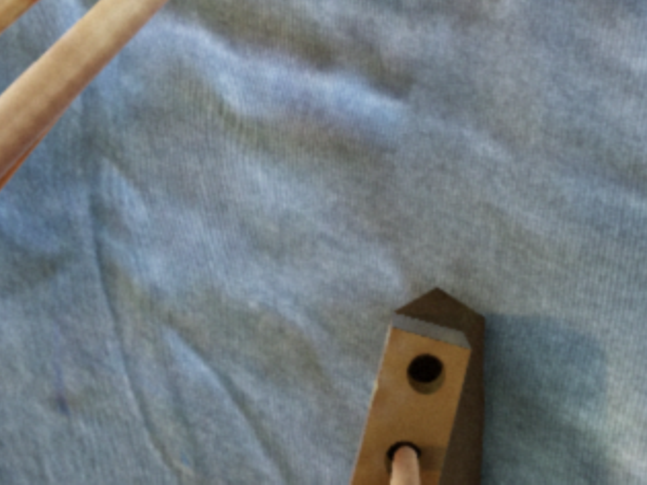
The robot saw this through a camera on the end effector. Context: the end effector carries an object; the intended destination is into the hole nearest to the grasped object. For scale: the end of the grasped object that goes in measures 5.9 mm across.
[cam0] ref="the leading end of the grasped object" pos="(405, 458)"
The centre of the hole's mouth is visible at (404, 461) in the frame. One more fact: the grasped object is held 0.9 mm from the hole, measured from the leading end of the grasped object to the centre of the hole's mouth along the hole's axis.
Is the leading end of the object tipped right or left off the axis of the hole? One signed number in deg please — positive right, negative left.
0.5
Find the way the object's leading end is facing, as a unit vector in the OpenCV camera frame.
[0.03, 0.24, 0.97]
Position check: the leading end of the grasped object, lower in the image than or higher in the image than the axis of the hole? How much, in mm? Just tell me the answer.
Higher, 1.0 mm
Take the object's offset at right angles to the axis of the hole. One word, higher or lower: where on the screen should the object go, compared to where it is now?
lower
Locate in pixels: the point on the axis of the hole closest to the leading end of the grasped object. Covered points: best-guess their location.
(404, 462)
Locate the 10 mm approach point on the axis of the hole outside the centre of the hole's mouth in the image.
(404, 471)
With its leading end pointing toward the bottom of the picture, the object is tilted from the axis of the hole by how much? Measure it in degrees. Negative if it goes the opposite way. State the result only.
3.4
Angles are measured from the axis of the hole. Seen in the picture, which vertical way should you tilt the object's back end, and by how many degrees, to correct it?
Down, 3.4°
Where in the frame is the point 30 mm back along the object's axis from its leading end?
(405, 479)
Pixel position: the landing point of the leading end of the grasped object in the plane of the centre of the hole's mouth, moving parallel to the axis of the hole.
(405, 457)
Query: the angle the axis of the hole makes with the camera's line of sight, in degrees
11.7°
